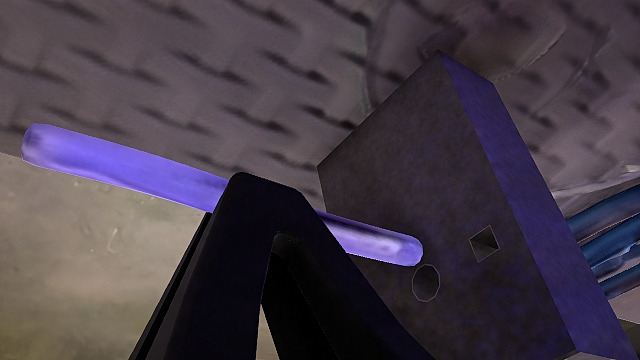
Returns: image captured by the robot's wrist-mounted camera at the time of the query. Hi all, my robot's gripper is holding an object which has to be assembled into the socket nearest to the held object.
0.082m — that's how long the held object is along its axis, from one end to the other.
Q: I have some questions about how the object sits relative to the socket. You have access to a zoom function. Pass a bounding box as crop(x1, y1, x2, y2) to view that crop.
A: crop(260, 130, 480, 350)
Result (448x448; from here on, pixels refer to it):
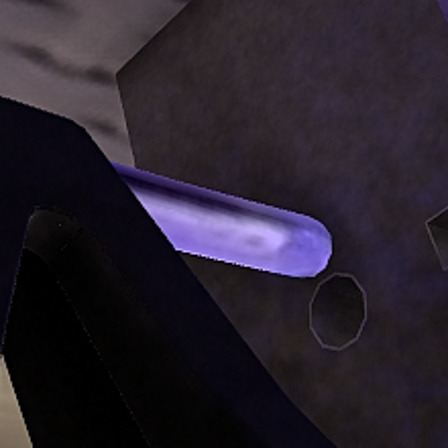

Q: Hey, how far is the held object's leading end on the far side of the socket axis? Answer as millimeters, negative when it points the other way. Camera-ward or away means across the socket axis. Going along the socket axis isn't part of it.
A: -0.6

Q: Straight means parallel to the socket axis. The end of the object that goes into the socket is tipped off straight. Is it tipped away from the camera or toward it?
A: toward

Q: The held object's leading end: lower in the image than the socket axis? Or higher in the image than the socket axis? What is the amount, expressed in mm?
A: 5.7 mm higher

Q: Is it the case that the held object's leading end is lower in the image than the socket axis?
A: No
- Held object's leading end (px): (317, 251)
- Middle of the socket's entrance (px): (337, 311)
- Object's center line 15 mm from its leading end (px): (212, 221)
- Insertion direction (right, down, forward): [0.77, 0.28, 0.57]

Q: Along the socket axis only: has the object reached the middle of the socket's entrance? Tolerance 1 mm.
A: No
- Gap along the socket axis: 6.1 mm
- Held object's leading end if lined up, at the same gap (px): (300, 301)
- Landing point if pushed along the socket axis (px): (354, 262)
